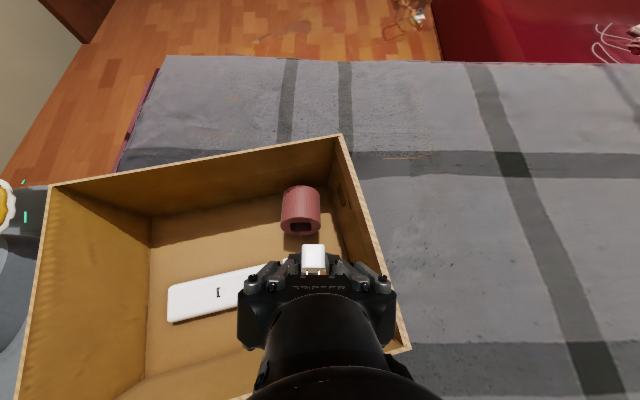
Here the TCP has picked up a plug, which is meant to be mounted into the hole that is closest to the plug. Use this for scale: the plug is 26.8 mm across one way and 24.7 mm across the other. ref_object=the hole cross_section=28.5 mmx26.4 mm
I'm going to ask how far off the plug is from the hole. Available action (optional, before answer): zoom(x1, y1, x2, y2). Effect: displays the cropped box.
zoom(270, 190, 370, 290)
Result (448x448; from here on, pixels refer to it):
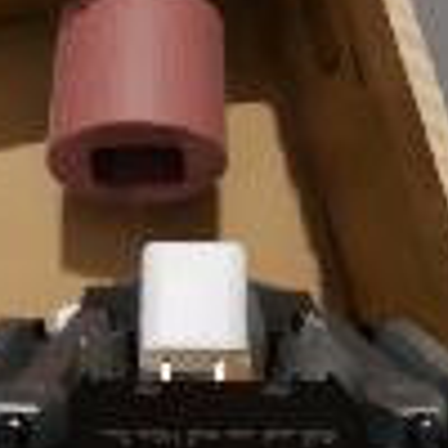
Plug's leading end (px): [192, 254]
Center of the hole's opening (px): [138, 166]
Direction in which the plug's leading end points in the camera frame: [-0.01, -0.84, 0.55]
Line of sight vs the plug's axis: 71 degrees
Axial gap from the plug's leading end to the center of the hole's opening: 32.2 mm
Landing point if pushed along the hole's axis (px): [191, 148]
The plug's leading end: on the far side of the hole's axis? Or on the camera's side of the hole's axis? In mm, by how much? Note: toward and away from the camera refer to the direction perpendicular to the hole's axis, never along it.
Can't tell exactly from this view: somewhere between 21.0 mm to the camera's side and 9.0 mm to the camera's side. I'd look again from closer, or from another side.
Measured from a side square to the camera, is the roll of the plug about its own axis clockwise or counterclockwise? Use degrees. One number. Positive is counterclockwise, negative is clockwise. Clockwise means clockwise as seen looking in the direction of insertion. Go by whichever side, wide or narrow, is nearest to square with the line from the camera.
-3
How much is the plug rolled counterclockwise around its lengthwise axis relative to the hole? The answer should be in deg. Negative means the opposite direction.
-4
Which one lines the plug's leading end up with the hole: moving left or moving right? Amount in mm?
15.6 mm left
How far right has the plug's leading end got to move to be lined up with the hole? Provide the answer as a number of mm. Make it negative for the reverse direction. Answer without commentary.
-15.6
